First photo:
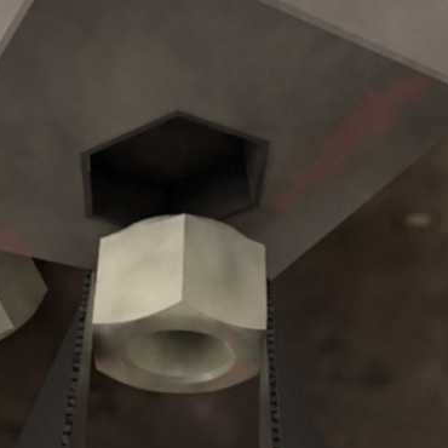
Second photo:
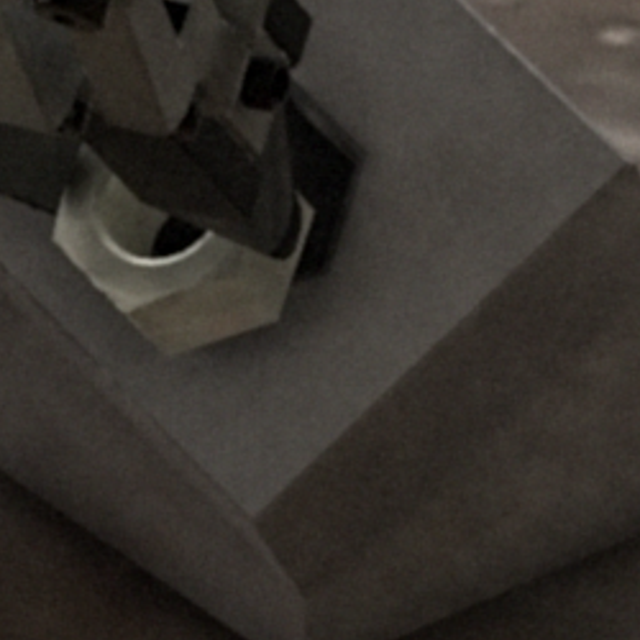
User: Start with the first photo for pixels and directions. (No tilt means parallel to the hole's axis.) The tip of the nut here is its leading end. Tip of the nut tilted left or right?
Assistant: Right
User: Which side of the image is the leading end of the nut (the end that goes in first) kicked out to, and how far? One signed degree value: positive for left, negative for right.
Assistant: -8°
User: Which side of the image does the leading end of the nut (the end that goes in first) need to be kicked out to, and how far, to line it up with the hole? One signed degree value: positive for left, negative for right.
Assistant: 8°
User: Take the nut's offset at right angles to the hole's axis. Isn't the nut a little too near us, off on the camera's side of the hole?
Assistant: No
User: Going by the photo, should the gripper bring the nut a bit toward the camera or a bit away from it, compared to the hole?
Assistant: A bit toward the camera, 8.7 mm.
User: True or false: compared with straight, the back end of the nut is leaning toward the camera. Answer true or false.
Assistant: true
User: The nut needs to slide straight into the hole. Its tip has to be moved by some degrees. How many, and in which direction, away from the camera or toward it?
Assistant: 2 degrees, toward the camera.
